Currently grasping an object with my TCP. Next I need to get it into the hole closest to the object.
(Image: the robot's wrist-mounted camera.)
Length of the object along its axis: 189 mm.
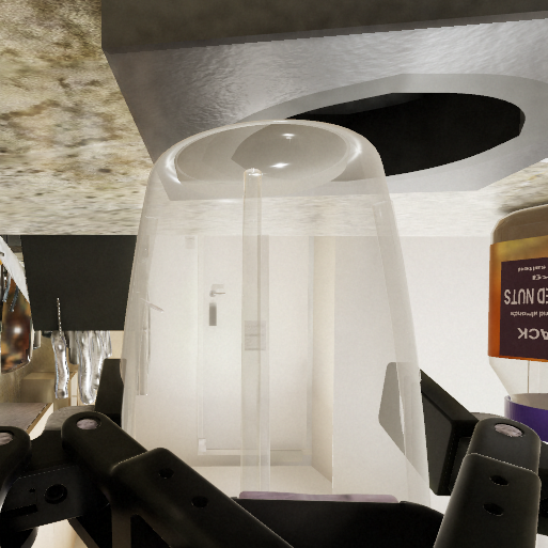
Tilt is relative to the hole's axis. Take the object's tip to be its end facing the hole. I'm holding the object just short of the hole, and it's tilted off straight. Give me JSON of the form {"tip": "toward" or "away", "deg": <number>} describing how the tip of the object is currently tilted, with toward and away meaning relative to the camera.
{"tip": "away", "deg": 4}

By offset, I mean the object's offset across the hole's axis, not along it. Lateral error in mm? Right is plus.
-30 mm

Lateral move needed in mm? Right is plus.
30 mm
